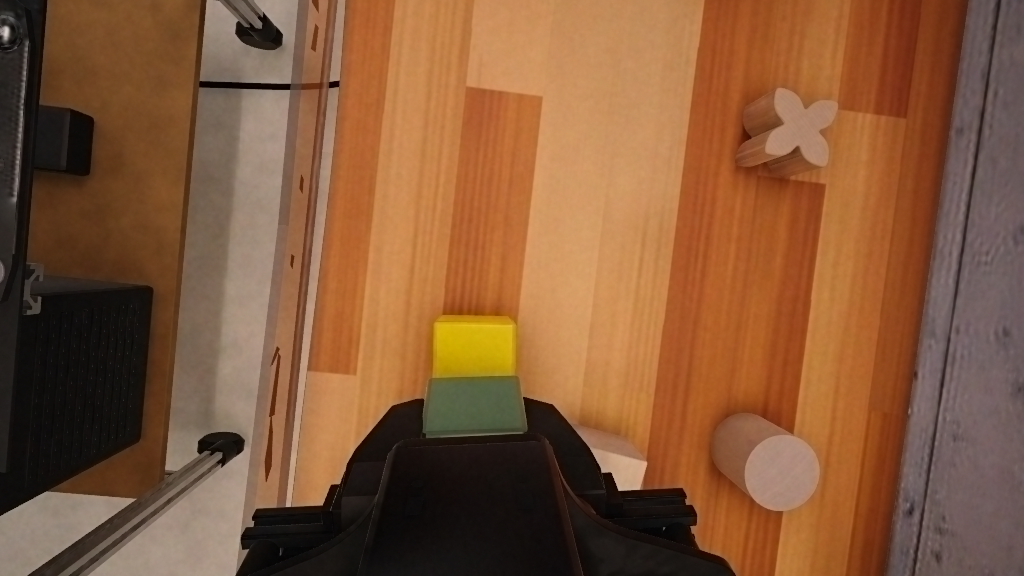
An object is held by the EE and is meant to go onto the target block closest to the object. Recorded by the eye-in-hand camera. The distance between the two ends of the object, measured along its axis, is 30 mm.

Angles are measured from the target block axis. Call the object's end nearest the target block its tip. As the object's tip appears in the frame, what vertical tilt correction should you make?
Tip tilted down
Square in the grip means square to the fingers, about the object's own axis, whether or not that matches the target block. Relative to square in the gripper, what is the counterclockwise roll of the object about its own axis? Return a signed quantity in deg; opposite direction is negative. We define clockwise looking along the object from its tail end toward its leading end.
0
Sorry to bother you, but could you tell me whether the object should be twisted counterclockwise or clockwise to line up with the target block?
Clockwise
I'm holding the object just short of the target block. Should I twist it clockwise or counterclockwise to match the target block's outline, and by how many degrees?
Clockwise, 2 degrees.
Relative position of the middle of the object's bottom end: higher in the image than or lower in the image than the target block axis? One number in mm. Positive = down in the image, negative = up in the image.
12.7
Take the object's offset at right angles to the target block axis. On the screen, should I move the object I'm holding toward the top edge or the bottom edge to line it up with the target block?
top
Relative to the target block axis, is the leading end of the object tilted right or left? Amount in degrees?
left, 1 degree
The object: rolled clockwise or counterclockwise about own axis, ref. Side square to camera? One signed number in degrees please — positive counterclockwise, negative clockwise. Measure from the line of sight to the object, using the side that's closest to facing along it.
1
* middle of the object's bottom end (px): (474, 413)
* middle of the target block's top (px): (474, 362)
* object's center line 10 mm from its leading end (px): (474, 433)
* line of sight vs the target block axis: 10 degrees
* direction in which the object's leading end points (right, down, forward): [-0.07, -0.38, 0.92]
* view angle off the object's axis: 35 degrees
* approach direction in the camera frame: [-0.06, -0.05, 1.00]
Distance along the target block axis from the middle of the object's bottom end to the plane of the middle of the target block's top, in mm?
Unclear from nearly end-on: about 12 to 32 mm. A side view would settle it.
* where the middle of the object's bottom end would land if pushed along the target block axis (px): (474, 399)
